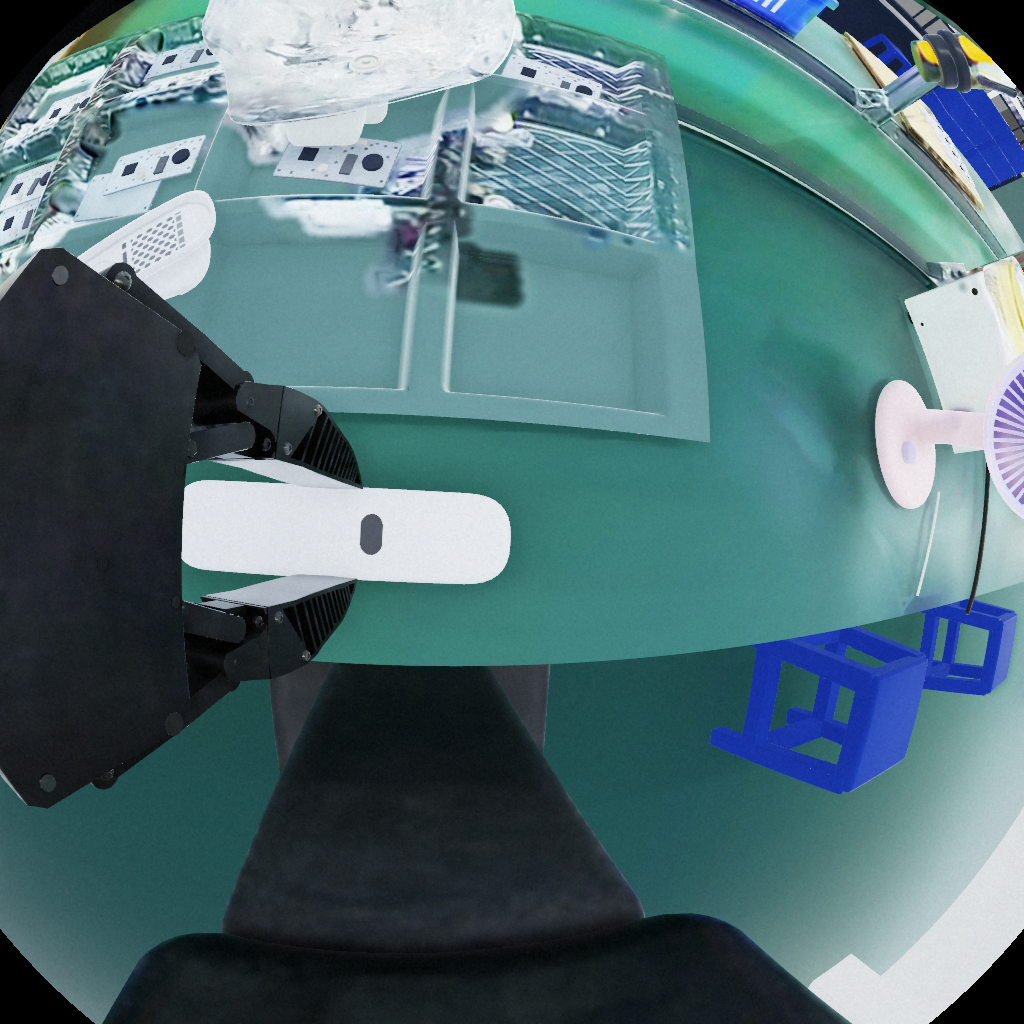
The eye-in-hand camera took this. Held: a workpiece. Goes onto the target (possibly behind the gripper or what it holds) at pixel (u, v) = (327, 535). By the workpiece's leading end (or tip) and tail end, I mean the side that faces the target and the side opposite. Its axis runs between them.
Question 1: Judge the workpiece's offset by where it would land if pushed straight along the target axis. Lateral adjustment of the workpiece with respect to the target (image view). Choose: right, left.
Left

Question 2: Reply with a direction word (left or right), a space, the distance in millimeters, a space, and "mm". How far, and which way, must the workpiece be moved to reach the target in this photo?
left 2 mm

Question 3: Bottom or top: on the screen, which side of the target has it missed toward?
top
